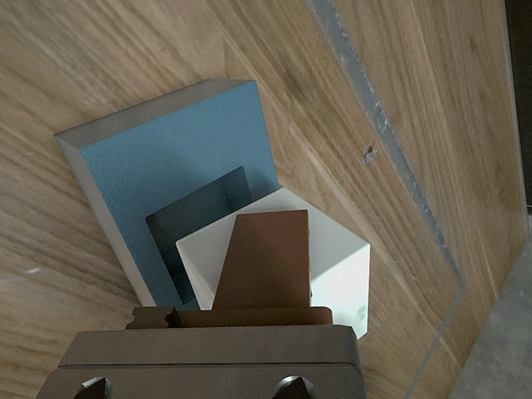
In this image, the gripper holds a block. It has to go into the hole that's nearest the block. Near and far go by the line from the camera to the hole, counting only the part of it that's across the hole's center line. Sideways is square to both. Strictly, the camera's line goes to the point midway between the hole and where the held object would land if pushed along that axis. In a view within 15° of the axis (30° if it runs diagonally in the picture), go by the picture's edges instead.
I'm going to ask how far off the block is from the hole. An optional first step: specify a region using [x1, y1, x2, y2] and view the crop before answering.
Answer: [40, 90, 290, 340]
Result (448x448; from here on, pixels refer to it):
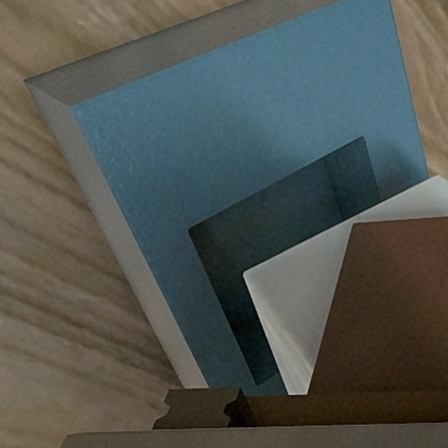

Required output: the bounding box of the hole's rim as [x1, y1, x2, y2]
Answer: [186, 134, 403, 386]

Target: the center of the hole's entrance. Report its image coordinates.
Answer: (310, 260)

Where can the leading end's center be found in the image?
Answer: (365, 297)

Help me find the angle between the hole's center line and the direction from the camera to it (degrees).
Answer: 38 degrees

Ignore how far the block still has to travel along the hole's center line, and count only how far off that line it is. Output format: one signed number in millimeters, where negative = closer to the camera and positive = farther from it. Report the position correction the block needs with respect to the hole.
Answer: 1.9

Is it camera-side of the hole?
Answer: Yes.

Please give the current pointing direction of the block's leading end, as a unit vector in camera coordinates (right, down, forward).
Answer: [-0.55, -0.42, 0.72]

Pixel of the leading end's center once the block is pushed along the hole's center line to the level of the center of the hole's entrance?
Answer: (304, 260)

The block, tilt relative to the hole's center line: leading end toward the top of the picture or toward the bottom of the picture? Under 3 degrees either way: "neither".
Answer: up

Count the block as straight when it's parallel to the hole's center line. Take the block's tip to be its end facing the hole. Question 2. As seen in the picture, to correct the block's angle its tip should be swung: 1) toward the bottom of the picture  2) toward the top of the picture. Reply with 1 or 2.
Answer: 1

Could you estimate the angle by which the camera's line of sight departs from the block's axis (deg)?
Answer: 47 degrees

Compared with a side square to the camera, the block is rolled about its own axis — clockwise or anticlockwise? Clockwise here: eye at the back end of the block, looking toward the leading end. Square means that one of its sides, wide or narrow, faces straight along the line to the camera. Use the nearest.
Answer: clockwise

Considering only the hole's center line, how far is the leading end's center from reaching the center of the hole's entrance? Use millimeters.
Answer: 29.8 mm

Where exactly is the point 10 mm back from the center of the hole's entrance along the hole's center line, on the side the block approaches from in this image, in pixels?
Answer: (329, 271)
